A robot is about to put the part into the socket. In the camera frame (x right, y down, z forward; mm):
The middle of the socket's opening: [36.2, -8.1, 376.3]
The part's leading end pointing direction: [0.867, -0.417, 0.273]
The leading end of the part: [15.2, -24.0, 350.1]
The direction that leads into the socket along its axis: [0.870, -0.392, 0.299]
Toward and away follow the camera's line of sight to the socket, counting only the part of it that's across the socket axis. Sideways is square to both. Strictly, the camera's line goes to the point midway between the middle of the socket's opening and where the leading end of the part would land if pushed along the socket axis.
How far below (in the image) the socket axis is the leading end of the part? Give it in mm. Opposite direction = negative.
-23.4
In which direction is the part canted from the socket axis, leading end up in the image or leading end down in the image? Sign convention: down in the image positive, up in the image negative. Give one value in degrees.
-1
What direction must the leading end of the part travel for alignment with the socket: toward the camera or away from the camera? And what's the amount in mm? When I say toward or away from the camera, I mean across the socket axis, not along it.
Away, 20.9 mm
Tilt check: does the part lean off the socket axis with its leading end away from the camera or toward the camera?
Toward
